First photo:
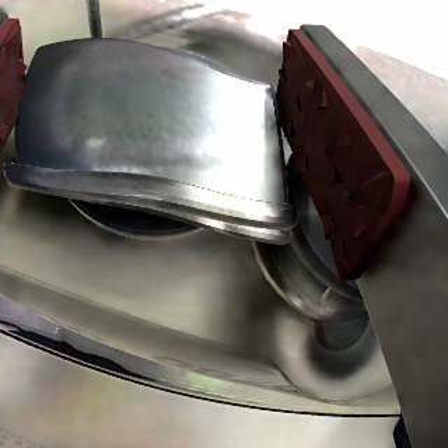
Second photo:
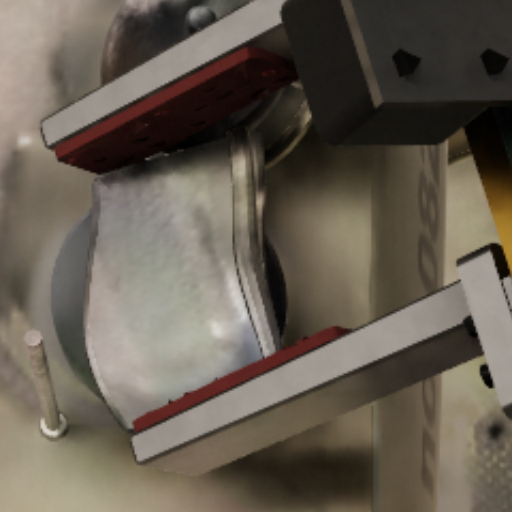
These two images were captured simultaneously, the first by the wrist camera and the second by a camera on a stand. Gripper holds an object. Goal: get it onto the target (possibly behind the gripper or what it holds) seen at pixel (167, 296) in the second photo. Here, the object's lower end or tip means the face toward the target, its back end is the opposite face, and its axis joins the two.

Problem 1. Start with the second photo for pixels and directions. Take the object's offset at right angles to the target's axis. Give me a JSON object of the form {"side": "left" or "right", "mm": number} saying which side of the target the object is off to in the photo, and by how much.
{"side": "right", "mm": 1.8}
